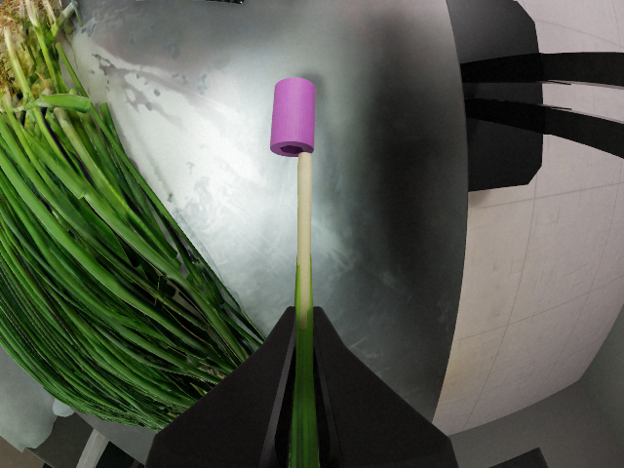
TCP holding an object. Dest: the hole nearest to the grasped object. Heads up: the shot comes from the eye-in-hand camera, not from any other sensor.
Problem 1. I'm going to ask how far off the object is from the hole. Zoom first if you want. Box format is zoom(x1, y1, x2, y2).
zoom(240, 90, 380, 230)
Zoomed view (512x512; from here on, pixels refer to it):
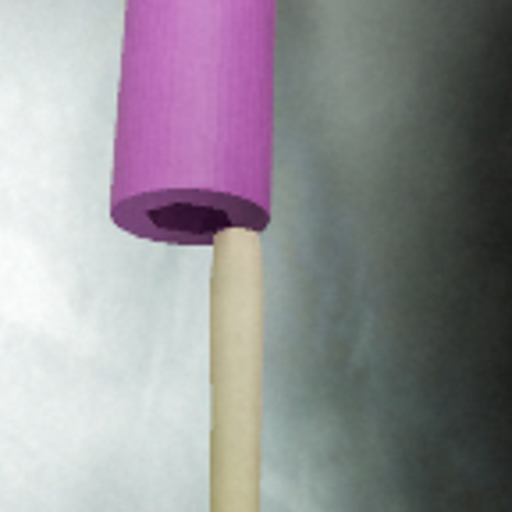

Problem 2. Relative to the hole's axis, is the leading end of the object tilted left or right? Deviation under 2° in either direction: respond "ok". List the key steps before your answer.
Leading end at (237, 229)
20 mm back along its center line: (236, 378)
If it were straight, that would be at (233, 385)
The difference has a component of 2.7 px right
At about 8.39 px/mm, that's 2.7 / 8.39 = 0.3 mm
Its back end leans asin(0.3 / 20) = 1° that way, so its leading end points left
So: ok

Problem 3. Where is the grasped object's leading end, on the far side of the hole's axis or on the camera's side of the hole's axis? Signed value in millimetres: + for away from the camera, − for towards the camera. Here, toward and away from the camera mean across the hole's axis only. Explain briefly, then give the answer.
Leading end at (237, 229), hole at (189, 218)
Gap along the axis ≈ 5.2 mm
Pushed straight in, it lands at (239, 191)
Its miss has a component of 28.8 px towards the camera
Scale that way ≈ 2.82 px/mm
Offset = 28.8 / 2.82 = 10.2 mm
So: -10.2

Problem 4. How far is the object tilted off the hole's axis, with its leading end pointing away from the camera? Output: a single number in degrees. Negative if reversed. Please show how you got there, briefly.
If it were straight, the object would be seen about 69° from end-on
It's seen about 61° from end-on
Its back end leans 69 - 61 = 8° towards the camera, so its leading end points away from the camera
So: 8

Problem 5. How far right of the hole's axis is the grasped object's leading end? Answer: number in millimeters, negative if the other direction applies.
6.3

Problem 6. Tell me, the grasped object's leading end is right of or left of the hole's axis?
right
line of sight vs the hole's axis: 69°
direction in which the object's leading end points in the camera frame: [0.00, -0.98, 0.22]
